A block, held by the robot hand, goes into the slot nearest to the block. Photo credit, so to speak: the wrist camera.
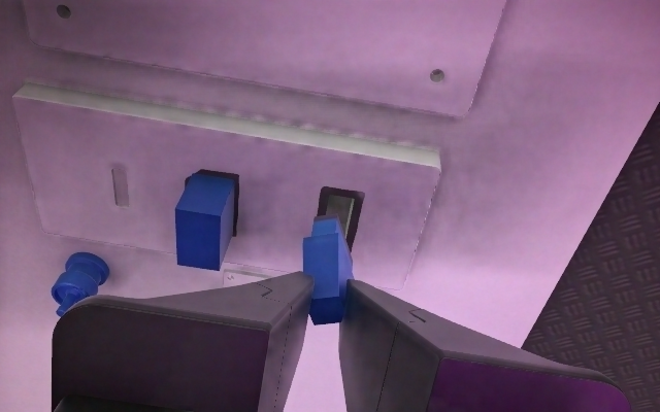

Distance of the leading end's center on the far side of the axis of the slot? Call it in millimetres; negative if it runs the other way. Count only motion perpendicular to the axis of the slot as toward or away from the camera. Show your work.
Leading end at [334, 239], slot at [337, 221]
Gap along the axis ≈ 9.8 mm
Pushed straight in, it lands at [336, 217]
Its miss has a component of 4.6 px toward the camera
Scale that way ≈ 2.6 px/mm
Offset = 4.6 / 2.6 = 1.8 mm
So: -1.8

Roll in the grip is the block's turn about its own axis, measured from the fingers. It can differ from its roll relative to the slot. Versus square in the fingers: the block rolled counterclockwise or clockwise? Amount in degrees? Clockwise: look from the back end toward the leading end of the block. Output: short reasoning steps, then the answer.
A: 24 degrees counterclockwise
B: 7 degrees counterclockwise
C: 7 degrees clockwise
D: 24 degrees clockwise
Across its leading end, its midline runs from [322, 241] to [345, 237]
Square in the fingers, that would run from [322, 237] to [345, 241]
So it's rolled about 24° counterclockwise
So: A

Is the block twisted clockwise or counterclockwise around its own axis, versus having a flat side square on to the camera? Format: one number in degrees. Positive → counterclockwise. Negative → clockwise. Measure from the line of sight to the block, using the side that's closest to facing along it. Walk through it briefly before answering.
Across its leading end, its midline runs from [322, 241] to [345, 237]
Square to the camera, that would run from [322, 238] to [345, 240]
So it's rolled about 19° counterclockwise
So: +19

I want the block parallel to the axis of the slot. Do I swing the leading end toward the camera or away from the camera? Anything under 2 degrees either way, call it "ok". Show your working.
If it were straight, the block would be seen about 42° from end-on
It's seen about 43° from end-on
Its back end leans 43 - 42 = 1° away from the camera, so its leading end points toward the camera
So: ok

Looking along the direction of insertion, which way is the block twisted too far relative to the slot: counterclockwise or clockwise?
counterclockwise

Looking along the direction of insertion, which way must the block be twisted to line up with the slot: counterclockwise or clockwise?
clockwise

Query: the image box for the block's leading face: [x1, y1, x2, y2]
[314, 213, 352, 263]

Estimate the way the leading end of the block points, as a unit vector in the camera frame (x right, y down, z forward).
[0.08, -0.64, 0.77]

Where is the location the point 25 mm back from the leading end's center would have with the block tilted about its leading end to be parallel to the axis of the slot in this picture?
[325, 307]

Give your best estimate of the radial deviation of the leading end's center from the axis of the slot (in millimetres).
1.8 mm

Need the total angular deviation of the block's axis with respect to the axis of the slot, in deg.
1 degree
